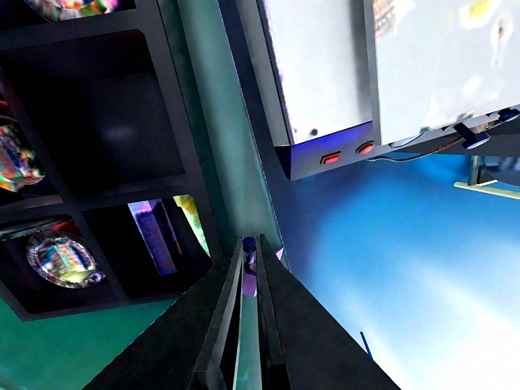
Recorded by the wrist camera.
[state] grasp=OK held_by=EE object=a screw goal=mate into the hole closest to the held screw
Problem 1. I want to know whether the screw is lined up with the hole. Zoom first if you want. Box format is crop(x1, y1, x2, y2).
crop(180, 210, 280, 310)
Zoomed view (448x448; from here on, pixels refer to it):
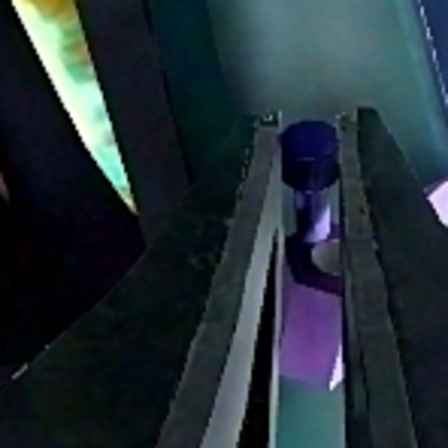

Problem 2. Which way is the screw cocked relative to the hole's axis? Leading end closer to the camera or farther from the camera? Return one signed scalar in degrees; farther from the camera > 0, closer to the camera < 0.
6

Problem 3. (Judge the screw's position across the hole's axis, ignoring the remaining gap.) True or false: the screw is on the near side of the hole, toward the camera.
False
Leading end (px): (312, 232)
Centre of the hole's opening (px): (333, 256)
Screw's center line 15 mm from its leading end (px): (310, 149)
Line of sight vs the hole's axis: 49°
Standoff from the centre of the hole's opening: 2 mm
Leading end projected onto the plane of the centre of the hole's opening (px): (310, 244)
